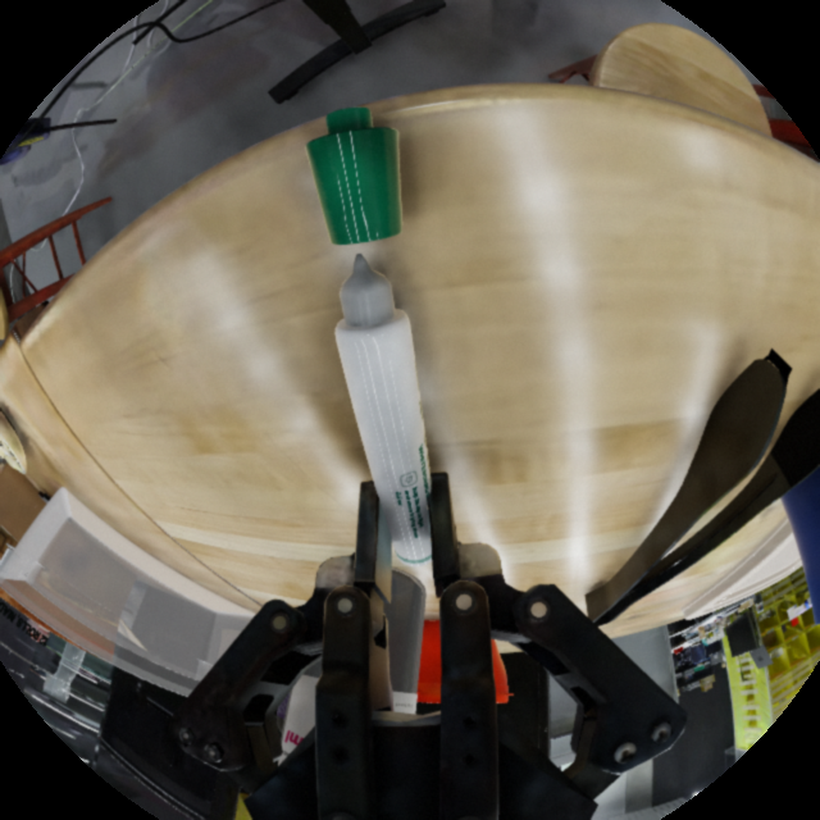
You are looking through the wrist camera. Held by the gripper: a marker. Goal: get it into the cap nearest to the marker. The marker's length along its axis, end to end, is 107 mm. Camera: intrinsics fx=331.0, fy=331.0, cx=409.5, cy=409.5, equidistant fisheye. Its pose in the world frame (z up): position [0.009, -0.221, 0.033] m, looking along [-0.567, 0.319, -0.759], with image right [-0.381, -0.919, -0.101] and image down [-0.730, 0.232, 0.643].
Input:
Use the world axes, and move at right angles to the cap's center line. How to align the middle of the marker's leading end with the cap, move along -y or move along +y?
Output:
-y

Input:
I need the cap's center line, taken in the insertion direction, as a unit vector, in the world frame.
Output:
[0.96, -0.28, 0.00]

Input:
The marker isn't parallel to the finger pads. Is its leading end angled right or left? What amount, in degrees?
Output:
Right, 1°

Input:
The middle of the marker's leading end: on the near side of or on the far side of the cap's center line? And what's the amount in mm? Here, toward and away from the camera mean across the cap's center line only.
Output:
Far side, 1.8 mm

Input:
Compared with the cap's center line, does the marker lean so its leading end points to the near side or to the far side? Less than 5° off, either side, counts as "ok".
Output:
Far side

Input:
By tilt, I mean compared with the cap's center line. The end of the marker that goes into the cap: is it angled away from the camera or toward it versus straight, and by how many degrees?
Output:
Away from the camera, 7°

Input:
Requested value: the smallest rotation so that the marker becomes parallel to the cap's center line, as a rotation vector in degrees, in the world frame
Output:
[-2, -6, -2]

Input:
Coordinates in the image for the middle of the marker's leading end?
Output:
[358, 253]

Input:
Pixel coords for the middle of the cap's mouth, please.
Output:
[366, 236]

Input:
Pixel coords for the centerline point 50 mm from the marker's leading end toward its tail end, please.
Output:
[393, 437]

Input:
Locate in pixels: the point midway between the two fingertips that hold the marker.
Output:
[407, 490]

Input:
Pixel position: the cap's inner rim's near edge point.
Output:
[368, 241]

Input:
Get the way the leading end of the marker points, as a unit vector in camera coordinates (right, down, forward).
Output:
[-0.13, -0.83, -0.54]

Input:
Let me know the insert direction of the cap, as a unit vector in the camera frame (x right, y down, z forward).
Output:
[-0.11, -0.76, -0.64]

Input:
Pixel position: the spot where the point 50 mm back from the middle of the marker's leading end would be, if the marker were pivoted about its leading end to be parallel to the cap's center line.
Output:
[390, 425]

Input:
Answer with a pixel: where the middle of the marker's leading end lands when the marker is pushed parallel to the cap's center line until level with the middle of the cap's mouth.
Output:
[355, 236]
